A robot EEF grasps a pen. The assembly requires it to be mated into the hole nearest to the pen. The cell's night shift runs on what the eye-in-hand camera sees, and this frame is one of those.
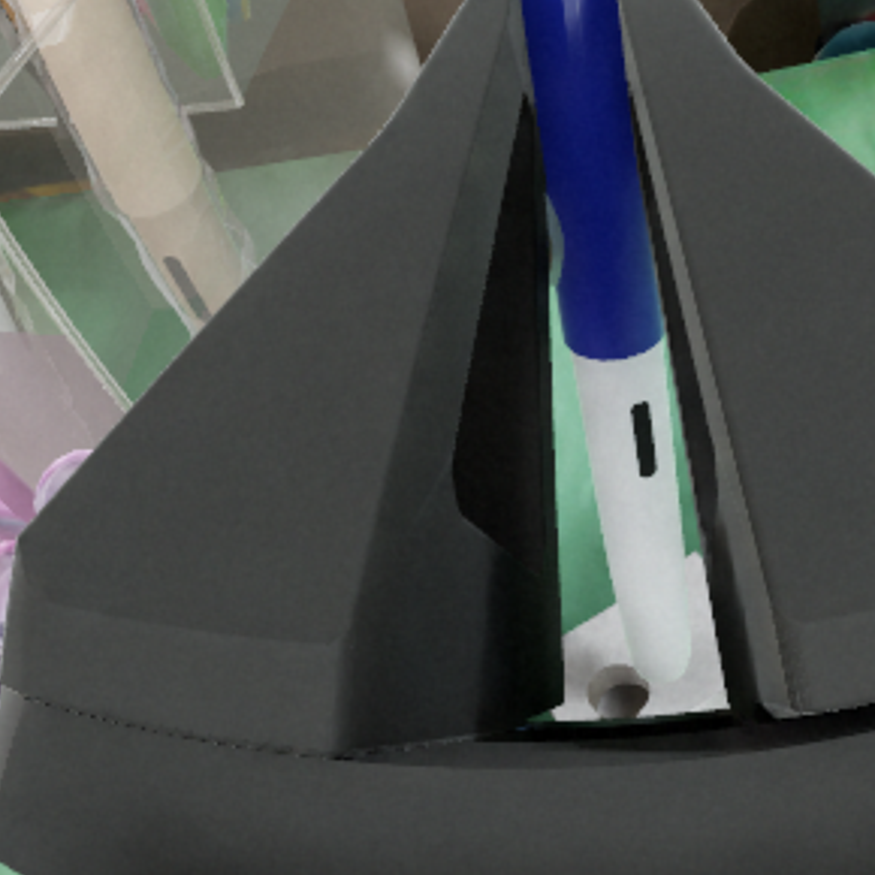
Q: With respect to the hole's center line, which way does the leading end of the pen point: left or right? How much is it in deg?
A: 5° left

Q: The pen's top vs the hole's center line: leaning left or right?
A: Right

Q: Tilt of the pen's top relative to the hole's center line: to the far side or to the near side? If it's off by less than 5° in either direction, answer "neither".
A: Far side
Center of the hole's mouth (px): (618, 691)
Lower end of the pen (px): (662, 667)
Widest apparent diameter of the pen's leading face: 52 px
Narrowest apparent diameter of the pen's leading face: 40 px
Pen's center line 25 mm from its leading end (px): (650, 590)
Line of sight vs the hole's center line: 16°
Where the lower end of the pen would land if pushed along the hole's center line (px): (668, 688)
